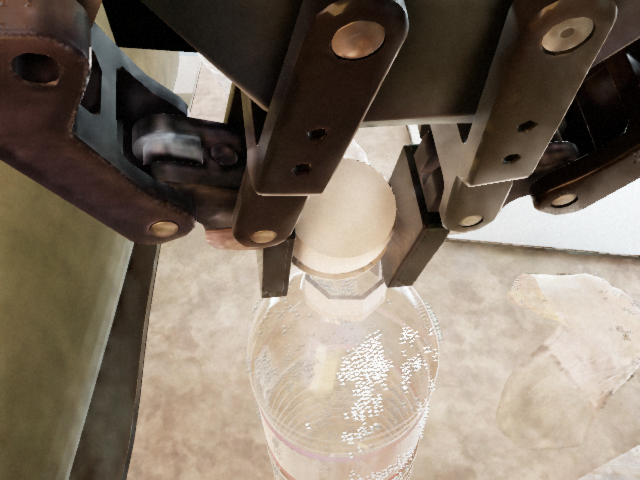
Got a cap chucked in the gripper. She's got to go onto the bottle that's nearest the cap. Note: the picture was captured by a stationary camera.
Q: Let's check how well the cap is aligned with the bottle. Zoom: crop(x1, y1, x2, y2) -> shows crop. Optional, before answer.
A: crop(230, 120, 440, 330)
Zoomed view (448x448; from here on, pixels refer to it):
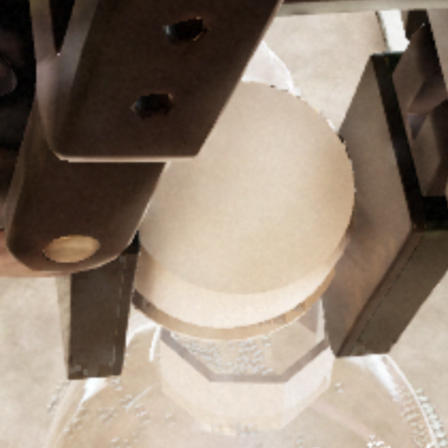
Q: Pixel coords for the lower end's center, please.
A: [221, 226]
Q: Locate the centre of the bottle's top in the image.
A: [247, 311]
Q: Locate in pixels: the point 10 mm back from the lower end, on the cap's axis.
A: [228, 195]
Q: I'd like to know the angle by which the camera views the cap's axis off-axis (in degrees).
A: 22
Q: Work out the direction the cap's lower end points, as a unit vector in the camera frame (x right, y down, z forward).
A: [-0.06, 0.34, 0.94]
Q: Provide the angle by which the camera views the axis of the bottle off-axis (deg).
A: 38
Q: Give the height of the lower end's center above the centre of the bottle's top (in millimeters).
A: 18.7
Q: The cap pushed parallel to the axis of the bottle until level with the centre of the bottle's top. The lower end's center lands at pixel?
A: [219, 318]
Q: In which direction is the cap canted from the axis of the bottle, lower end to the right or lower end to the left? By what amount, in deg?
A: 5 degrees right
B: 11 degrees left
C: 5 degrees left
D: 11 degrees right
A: C
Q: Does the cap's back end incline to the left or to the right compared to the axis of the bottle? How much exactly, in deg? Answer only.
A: 5 degrees right
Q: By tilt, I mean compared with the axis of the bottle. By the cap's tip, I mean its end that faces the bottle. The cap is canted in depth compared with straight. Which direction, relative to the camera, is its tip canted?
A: Away from the camera
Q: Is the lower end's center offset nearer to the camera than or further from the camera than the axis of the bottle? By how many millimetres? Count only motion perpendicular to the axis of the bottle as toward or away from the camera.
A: 1.2 mm nearer
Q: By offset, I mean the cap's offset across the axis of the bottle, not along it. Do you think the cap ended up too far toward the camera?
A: Yes
